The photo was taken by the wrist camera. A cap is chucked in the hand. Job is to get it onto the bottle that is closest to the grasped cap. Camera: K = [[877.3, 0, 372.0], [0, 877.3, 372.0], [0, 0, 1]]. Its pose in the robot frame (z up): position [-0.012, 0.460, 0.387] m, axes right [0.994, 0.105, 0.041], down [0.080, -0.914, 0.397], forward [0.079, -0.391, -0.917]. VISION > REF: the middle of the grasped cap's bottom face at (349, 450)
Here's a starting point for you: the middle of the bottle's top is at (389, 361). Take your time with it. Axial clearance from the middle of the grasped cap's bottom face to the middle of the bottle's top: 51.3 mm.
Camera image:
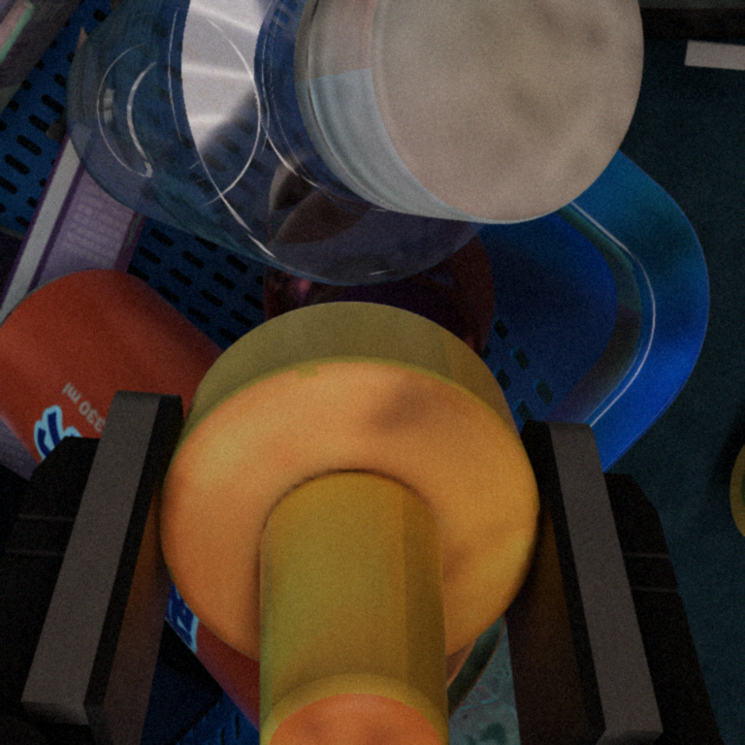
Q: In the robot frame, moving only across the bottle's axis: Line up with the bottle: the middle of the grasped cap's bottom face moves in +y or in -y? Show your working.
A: Move right ≈ 7.3 mm, along [0.98, 0.19, 0.00]
Move away from the camera ≈ 10.1 mm, along [0.19, -0.98, 0.00]
y: 7.3 × 0.19 + 10.1 × -0.98 = -8.5 mm
=> -y

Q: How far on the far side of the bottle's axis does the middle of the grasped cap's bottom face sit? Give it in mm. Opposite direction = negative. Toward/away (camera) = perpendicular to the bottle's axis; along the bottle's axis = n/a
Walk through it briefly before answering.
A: Leading end at (349, 450), bottle at (389, 361)
Gap along the axis ≈ 51.3 mm
Pushed straight on, it lands at (344, 313)
Its miss has a component of 52.1 px toward the camera
Scale that way ≈ 5.14 px/mm
Offset = 52.1 / 5.14 = 10.1 mm
=> -10.1

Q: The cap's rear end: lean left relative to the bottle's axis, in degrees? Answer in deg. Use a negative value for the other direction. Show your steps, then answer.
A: Leading end at (349, 450)
30 mm back along its center line: (352, 608)
If it were straight, that would be at (355, 603)
The difference has a component of 3.4 px left
At about 10.6 px/mm, that's 3.4 / 10.6 = 0.3 mm
Its rear end leans asin(0.3 / 30) = 1° that way, so its leading end points right
=> +1

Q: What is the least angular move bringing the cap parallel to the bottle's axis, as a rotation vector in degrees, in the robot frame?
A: [-1, 0, 0]

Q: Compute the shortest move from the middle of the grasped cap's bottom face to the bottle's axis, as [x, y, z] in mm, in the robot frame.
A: [9.1, -8.5, 0.0]

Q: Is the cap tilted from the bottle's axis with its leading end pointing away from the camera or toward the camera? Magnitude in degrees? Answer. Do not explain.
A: Toward, 1 degree

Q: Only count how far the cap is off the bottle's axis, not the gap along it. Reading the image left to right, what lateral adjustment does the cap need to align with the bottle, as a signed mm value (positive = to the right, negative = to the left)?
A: +7.3 mm

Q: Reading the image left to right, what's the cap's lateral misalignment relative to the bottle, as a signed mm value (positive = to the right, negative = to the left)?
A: -7.3 mm

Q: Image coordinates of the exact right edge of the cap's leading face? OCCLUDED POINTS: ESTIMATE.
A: (510, 435)

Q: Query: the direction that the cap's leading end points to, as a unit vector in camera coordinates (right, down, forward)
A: [-0.03, -0.42, 0.91]

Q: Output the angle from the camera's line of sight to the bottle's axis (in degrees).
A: 23 degrees
